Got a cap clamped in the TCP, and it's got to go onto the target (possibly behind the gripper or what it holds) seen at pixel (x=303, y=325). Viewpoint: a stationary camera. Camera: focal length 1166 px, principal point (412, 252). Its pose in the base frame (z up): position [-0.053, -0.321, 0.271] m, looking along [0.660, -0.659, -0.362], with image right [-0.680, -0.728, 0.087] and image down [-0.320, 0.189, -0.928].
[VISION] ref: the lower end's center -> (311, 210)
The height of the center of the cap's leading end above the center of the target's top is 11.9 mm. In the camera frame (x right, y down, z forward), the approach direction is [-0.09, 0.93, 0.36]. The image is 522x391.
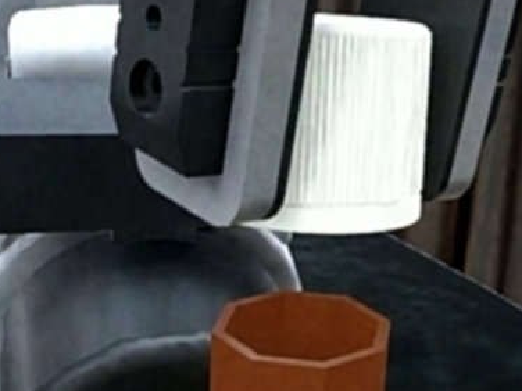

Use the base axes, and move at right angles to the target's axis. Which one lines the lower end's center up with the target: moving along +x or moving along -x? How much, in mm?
8.5 mm -x
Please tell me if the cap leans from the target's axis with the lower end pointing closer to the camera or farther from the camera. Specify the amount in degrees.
8° closer
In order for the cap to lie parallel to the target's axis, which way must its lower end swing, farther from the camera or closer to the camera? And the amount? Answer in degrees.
8° farther
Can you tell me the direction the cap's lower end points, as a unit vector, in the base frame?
[-0.12, 0.08, -0.99]
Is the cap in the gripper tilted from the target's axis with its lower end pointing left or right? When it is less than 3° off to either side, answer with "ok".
ok
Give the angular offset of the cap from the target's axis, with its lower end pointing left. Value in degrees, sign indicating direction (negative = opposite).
-1
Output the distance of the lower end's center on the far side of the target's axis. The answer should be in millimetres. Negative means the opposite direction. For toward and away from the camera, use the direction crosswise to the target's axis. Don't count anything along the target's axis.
11.1
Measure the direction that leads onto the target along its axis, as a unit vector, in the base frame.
[0.00, 0.00, -1.00]
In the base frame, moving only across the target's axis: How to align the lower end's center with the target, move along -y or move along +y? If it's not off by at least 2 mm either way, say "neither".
+y
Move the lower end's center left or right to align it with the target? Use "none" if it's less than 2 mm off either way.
none
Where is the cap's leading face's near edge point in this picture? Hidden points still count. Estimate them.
(309, 233)
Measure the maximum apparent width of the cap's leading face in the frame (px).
218
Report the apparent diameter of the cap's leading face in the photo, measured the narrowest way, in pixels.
43
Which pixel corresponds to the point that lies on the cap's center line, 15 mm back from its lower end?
(316, 98)
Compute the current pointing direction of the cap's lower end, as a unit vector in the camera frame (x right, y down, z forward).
[-0.07, 0.97, 0.23]
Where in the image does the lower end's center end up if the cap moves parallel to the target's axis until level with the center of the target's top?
(306, 291)
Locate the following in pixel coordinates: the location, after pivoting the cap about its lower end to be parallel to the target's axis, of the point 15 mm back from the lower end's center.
(317, 101)
